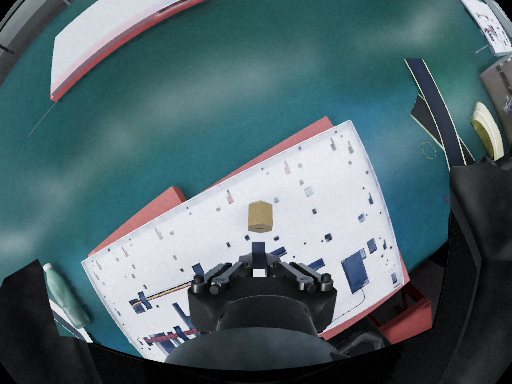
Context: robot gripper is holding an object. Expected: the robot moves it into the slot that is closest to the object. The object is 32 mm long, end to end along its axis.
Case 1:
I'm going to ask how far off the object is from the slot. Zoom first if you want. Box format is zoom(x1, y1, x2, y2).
zoom(210, 200, 310, 300)
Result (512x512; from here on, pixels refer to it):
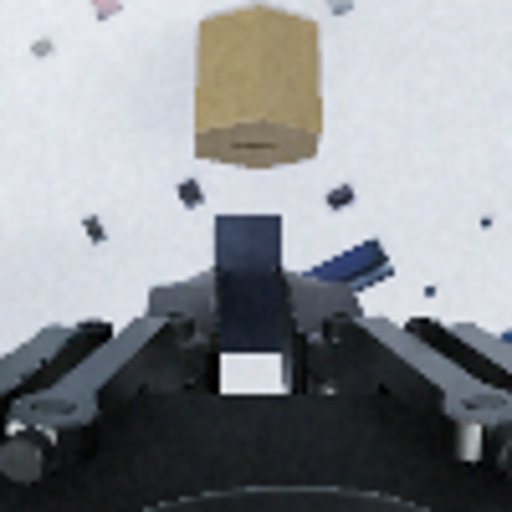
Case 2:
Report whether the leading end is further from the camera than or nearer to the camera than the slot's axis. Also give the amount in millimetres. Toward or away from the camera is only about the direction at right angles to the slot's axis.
Unclear from this view: somewhere between 4.0 mm nearer and 10.0 mm further. I'd look again from closer, or from another side.
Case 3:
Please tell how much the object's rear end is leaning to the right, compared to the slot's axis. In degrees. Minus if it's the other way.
0
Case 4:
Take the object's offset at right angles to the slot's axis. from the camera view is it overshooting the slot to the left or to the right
to the left
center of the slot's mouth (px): (257, 146)
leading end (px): (247, 213)
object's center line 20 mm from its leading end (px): (247, 301)
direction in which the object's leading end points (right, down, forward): [0.01, -0.89, 0.45]
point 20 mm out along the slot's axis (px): (256, 229)
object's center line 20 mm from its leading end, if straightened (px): (246, 300)
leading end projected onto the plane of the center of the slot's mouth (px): (248, 143)
